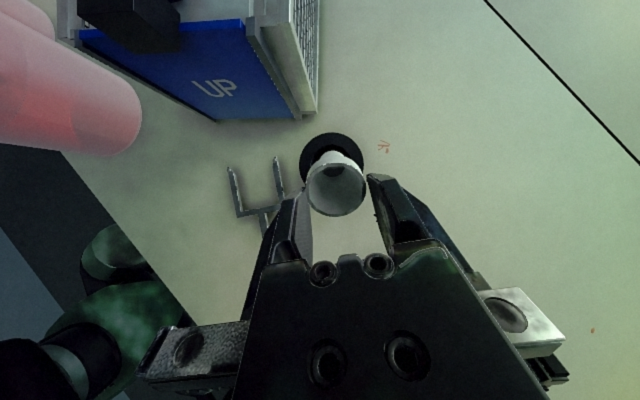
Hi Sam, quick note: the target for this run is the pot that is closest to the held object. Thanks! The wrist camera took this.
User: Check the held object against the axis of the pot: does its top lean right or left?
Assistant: right
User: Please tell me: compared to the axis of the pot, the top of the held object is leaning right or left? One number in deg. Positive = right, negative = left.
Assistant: 4.3
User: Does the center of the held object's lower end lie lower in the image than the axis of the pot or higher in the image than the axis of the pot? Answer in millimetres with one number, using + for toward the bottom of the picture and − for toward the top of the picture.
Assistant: 1
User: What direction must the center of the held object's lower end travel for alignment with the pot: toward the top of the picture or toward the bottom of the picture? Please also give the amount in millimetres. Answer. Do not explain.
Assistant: 1 mm up
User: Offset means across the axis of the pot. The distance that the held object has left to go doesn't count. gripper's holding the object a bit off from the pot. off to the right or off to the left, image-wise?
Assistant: to the right
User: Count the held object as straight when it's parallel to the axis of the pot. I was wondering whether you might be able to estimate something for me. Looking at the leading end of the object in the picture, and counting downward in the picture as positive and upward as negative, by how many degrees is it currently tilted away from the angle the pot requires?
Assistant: -27.5°
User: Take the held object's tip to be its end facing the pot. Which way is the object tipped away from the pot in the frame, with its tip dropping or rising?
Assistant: rising
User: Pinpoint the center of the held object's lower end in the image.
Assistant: (332, 164)
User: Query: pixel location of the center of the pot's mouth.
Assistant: (330, 165)
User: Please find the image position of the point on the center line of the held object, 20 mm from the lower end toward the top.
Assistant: (333, 174)
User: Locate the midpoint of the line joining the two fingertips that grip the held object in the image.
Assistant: (335, 187)
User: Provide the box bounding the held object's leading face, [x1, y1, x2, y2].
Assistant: [318, 150, 346, 177]
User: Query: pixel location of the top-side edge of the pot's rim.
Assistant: (330, 145)
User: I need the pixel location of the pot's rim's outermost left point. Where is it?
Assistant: (311, 165)
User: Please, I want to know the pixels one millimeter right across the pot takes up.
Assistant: 1.3
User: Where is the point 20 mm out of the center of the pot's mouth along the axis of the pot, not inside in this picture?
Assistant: (329, 160)
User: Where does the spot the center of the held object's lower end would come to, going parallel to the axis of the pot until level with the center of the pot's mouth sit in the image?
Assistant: (332, 165)
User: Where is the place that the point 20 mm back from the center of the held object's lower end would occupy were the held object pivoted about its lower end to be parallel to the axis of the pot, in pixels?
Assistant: (331, 159)
